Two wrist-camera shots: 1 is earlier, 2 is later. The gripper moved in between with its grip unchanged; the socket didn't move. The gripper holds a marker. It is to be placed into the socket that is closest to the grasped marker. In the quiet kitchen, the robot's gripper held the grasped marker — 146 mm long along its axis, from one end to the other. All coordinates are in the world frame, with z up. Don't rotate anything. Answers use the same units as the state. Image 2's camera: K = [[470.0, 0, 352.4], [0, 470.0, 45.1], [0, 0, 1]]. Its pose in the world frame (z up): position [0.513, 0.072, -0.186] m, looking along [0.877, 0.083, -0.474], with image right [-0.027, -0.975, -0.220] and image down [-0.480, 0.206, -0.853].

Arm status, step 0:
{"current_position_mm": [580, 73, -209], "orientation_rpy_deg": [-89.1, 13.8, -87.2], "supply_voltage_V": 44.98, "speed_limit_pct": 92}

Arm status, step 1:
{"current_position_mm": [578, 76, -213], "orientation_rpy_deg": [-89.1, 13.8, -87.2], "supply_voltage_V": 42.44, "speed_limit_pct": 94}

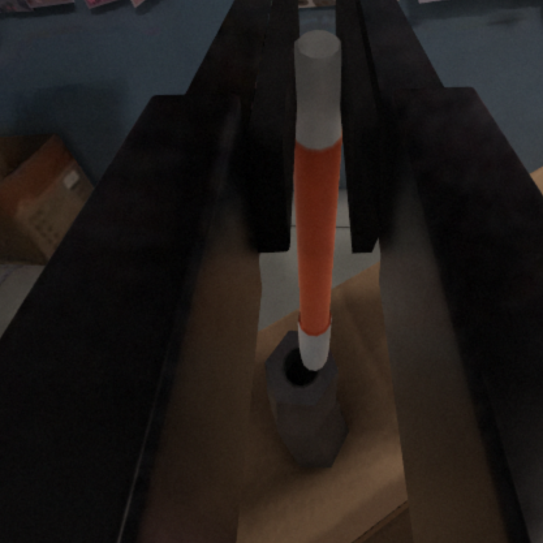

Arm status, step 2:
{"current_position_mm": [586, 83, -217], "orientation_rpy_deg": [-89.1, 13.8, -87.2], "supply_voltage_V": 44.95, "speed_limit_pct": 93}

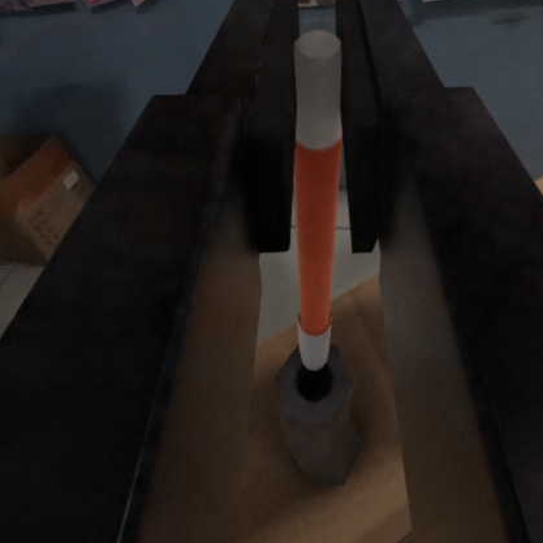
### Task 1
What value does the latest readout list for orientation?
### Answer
[-89.1, 13.8, -87.2]
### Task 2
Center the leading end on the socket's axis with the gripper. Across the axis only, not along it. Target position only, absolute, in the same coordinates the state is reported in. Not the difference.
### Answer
[583, 83, -217]
